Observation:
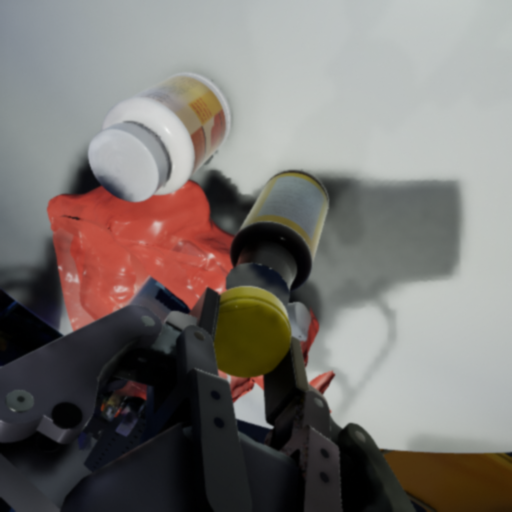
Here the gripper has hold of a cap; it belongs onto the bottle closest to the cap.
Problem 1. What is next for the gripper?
Tilt the cap's back end 10.6 deg left and 18.6 deg farther from the camera, pivoting on its leading end. Shift the cap 1.7 mm left and 4.9 mm farther from the camera. Then push it straight on.
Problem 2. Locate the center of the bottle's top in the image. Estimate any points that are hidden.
(257, 290)
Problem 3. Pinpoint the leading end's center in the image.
(246, 324)
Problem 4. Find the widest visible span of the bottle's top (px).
68 px
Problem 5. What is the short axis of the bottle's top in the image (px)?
49 px
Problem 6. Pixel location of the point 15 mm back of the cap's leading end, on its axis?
(245, 342)
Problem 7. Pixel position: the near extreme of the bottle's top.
(267, 266)
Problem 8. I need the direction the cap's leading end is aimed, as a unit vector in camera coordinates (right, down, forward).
[0.00, -0.37, 0.93]
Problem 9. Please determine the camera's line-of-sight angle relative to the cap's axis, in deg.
31.7 deg
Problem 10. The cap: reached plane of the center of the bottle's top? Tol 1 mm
no
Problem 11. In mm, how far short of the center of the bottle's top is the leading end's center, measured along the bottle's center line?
28.8 mm
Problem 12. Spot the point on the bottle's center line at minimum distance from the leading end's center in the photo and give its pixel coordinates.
(240, 329)
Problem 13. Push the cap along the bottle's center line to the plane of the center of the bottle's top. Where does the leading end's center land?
(262, 285)
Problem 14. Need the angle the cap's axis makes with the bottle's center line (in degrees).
21.4 deg
